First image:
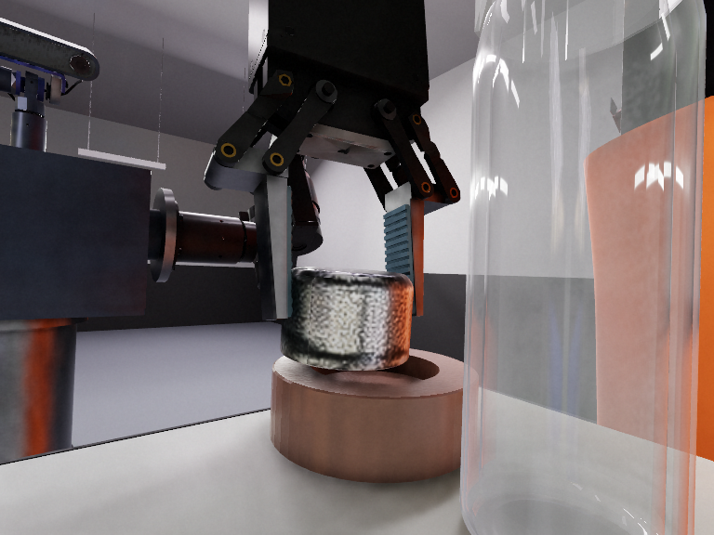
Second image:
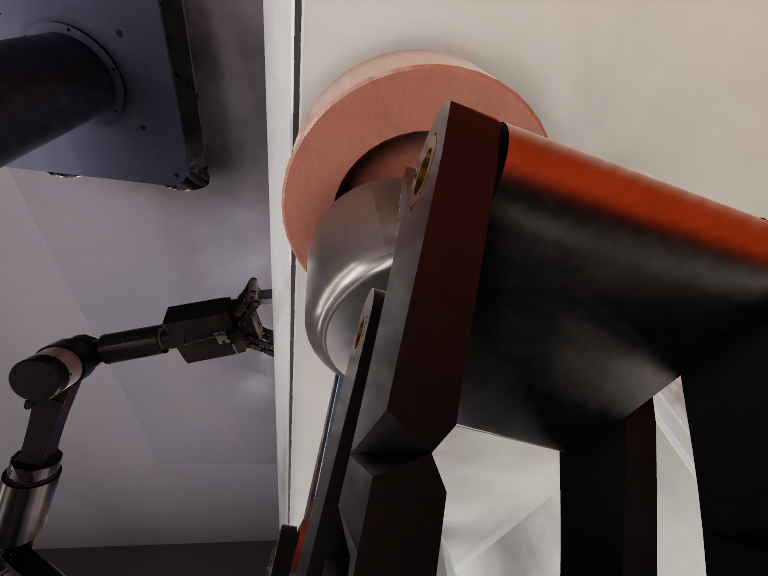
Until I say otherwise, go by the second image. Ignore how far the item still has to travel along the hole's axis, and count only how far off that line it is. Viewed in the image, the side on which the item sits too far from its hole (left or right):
Left
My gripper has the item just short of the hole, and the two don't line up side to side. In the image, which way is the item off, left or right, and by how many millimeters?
Left, 12 mm
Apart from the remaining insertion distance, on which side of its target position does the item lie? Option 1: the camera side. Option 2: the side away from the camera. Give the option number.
2
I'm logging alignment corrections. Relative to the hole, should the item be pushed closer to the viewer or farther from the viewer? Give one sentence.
It should be pushed closer to the viewer.
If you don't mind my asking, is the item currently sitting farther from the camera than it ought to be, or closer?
farther
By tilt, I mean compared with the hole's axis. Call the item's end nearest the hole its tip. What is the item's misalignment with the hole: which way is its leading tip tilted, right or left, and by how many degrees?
Left, 3 degrees
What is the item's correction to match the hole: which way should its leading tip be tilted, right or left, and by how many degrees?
Right, 3 degrees
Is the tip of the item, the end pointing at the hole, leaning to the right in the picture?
No
